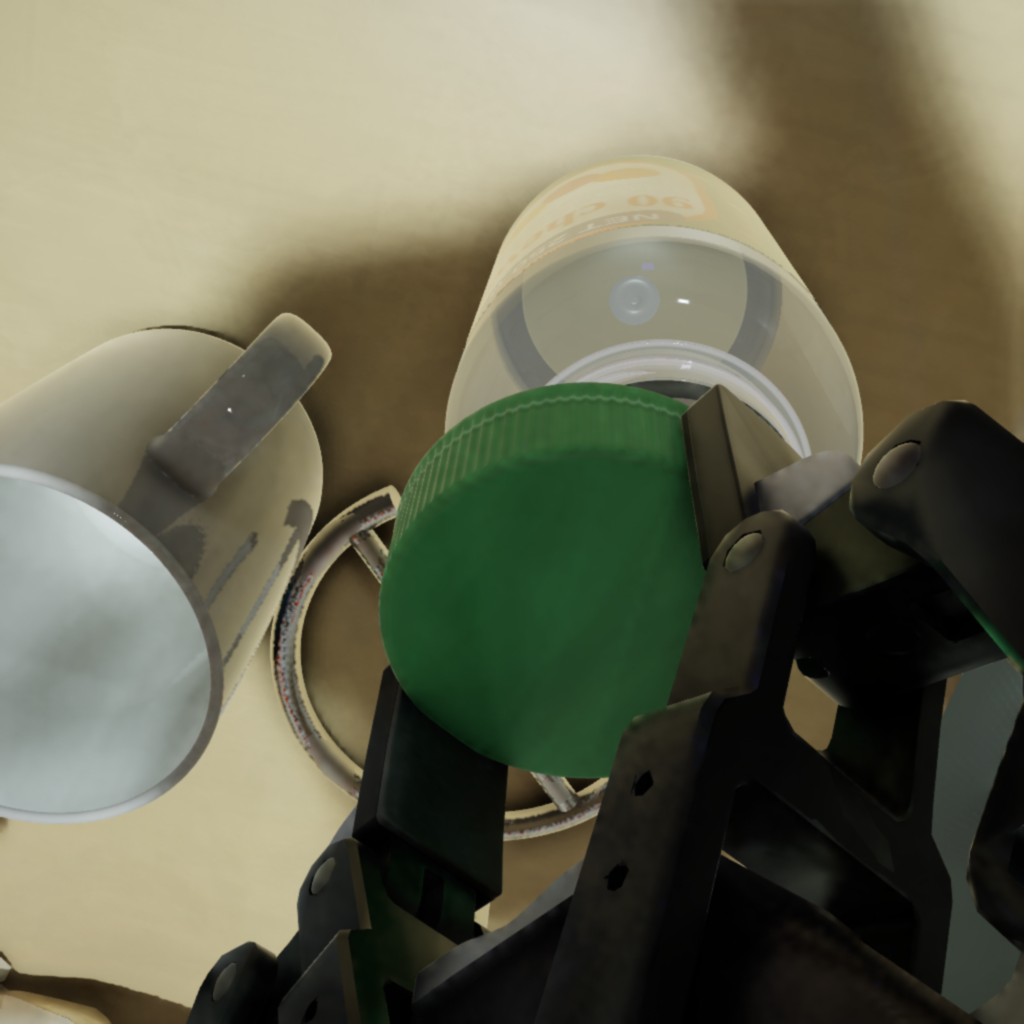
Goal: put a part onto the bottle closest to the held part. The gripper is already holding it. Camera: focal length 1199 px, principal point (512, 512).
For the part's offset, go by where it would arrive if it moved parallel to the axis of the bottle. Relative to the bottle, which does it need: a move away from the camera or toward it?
away

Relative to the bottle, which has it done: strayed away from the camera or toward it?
toward

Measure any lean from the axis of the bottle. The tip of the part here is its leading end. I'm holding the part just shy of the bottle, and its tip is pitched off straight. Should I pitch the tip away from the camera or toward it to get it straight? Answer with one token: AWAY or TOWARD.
AWAY

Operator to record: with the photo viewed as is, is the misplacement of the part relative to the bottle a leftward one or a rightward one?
Leftward

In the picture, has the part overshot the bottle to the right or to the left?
It has overshot to the left.
